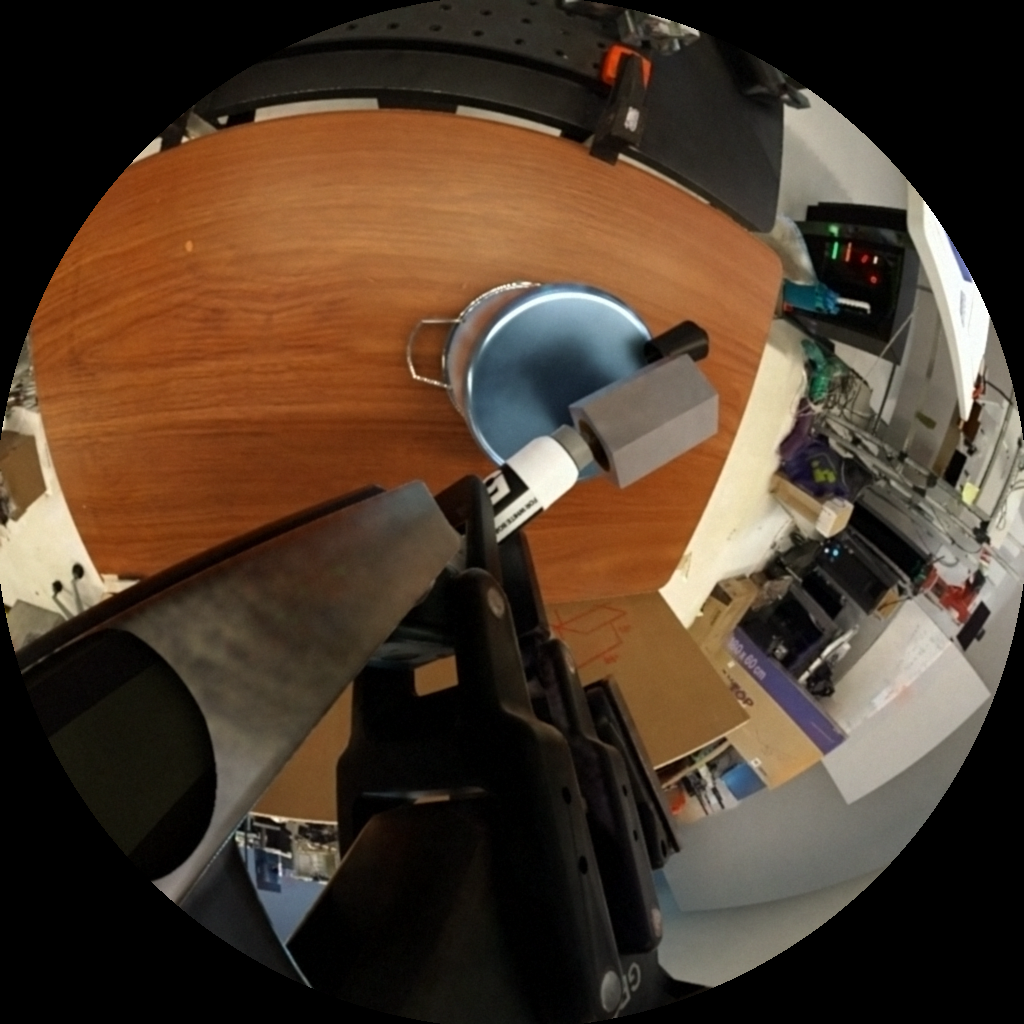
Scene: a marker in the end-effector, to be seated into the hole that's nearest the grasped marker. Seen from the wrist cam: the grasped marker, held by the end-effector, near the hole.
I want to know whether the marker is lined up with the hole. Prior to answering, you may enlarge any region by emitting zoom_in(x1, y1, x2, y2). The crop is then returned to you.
zoom_in(440, 350, 640, 550)
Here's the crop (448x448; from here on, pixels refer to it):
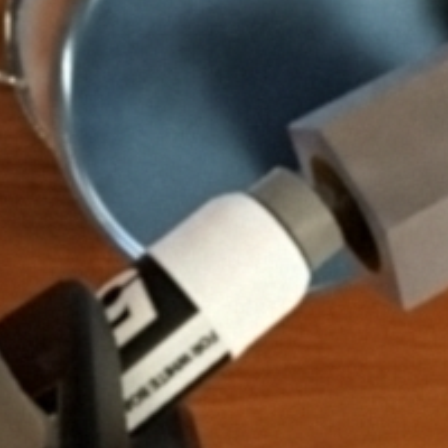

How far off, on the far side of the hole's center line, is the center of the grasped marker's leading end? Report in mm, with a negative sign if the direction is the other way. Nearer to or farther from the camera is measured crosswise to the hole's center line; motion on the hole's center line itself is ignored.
-4.2

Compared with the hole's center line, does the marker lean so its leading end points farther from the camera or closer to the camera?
Farther

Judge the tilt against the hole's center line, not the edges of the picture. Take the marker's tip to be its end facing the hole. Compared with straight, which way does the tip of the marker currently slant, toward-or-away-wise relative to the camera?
Away from the camera

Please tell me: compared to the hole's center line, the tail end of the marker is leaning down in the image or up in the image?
Down

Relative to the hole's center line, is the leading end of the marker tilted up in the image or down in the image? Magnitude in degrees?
Up, 10°

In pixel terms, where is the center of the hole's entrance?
(345, 214)

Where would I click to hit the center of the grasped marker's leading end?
(331, 189)

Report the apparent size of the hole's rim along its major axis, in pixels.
135 px

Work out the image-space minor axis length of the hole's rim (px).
30 px

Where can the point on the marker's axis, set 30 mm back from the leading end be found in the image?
(147, 339)

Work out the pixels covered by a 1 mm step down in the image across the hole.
7.6

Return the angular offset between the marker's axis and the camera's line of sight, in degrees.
72°

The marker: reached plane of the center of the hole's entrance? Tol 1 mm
Yes

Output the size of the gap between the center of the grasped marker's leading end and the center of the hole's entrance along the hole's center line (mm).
1.0 mm

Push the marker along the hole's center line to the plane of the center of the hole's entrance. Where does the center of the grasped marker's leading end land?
(337, 186)

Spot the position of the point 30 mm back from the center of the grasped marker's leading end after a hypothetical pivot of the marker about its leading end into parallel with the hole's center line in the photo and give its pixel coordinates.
(124, 304)
